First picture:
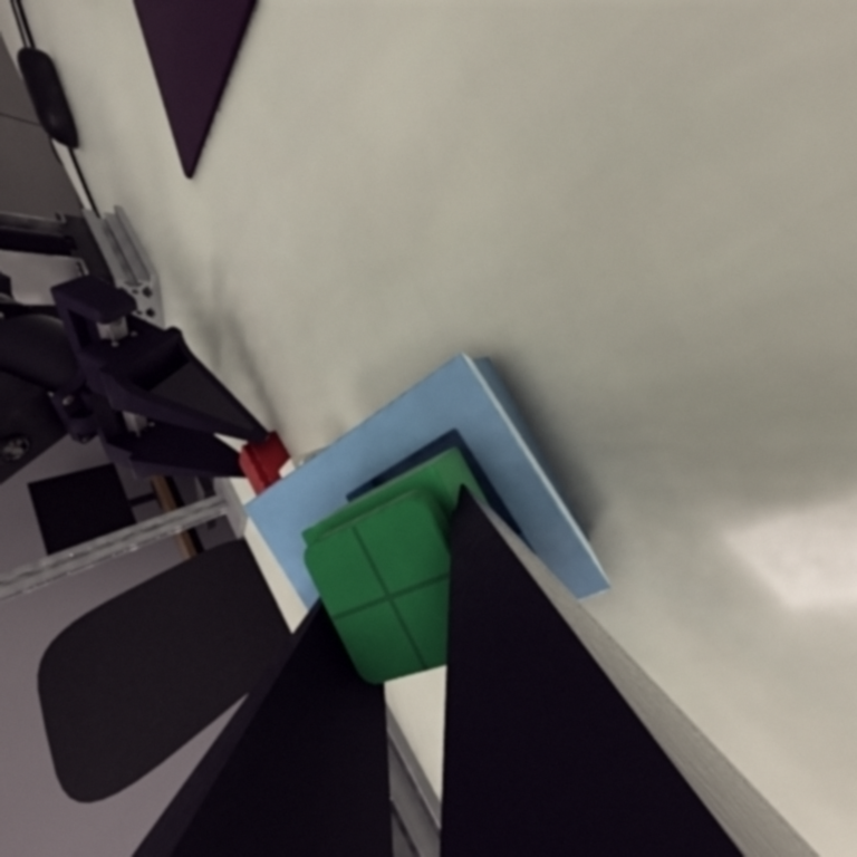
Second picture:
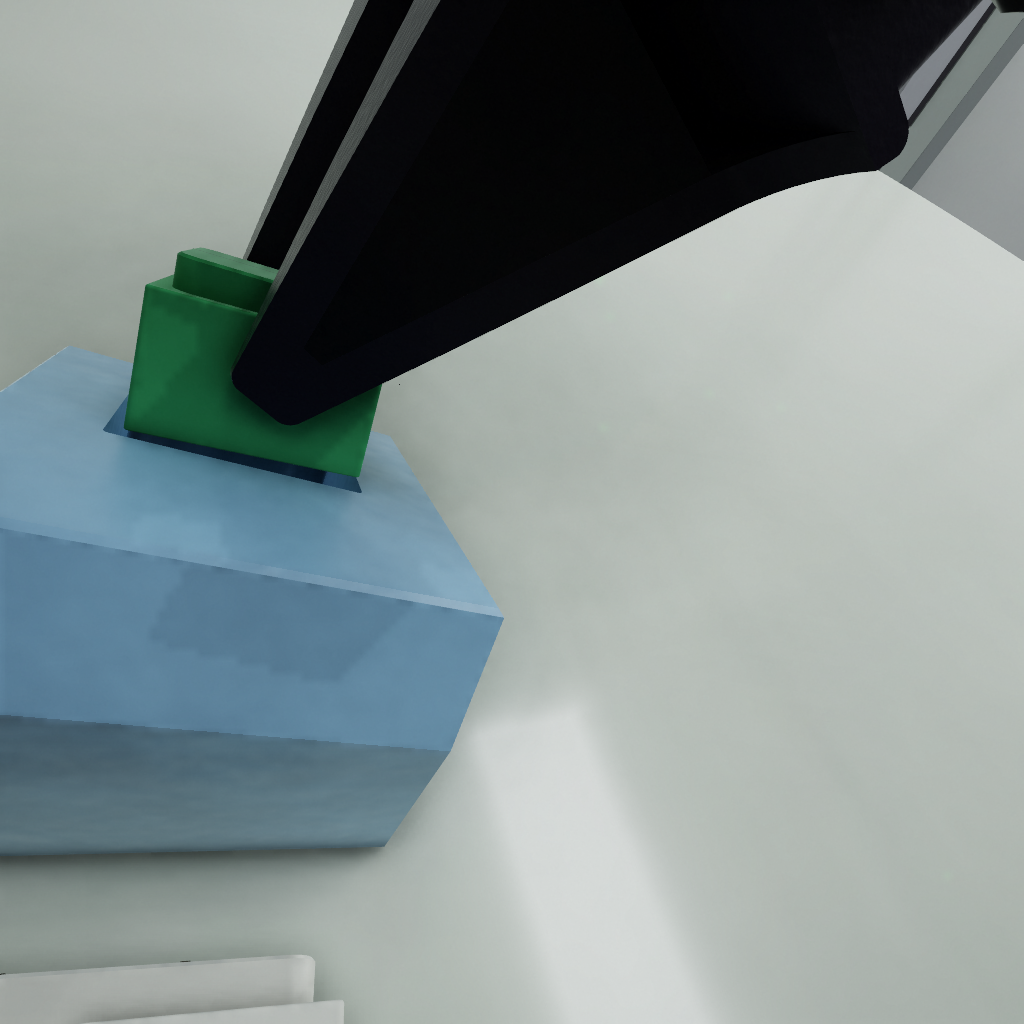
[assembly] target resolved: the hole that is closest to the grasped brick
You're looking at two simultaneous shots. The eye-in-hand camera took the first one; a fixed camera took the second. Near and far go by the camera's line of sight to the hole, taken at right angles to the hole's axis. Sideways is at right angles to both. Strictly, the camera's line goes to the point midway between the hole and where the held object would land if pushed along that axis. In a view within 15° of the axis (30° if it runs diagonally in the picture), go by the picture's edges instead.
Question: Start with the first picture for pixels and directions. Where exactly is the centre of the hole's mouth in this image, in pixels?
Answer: [434, 524]

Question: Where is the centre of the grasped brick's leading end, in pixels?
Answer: [431, 533]

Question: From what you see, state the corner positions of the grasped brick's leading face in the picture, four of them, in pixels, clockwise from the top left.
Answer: [351, 500], [456, 445], [525, 572], [408, 612]

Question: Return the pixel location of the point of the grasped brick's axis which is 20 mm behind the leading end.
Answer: [399, 583]

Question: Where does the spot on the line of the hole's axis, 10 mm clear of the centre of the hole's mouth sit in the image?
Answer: [423, 545]

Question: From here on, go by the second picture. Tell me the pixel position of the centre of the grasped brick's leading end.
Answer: [254, 426]

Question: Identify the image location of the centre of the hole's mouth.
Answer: [243, 431]

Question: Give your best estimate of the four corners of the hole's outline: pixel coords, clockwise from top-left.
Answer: [140, 377], [338, 432], [362, 493], [101, 431]

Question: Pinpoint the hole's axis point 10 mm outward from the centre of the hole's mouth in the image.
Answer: [259, 372]

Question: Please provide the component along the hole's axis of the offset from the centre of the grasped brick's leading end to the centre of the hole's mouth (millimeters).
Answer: 1.6 mm

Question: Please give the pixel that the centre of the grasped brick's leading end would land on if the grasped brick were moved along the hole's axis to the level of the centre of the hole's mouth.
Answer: [251, 435]

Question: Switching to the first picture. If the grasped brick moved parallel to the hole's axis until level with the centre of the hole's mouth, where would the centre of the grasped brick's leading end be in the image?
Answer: [433, 530]

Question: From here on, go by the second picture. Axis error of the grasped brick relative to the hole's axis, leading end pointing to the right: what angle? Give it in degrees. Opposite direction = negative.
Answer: 3.5

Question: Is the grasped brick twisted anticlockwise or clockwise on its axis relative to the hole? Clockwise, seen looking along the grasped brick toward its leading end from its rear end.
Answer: Clockwise

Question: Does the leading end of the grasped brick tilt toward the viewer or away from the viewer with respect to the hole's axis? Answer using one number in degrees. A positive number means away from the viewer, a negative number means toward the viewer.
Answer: 0.7

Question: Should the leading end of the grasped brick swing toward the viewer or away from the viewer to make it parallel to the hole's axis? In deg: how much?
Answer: Toward, 0.7°
